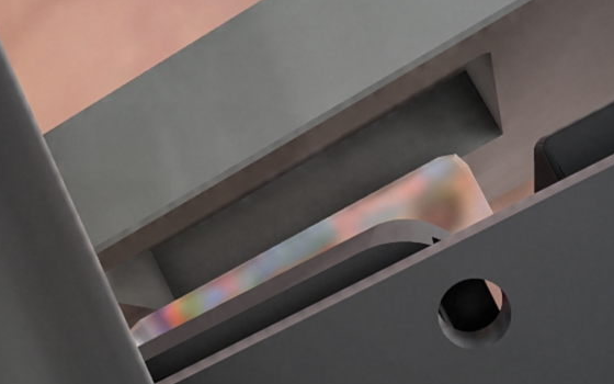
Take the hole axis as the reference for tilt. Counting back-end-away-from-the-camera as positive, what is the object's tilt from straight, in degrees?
-4 degrees
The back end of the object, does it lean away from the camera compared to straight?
No
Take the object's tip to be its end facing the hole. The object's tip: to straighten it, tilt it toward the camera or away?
Toward, by 4°.
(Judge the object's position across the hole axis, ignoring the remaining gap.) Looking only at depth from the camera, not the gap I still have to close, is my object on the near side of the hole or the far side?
It's on the far side.
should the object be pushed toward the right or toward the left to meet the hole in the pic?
toward the right
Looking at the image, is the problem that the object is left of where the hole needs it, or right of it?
It's left of it.
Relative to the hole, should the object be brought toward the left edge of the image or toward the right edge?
It should be brought toward the right edge.
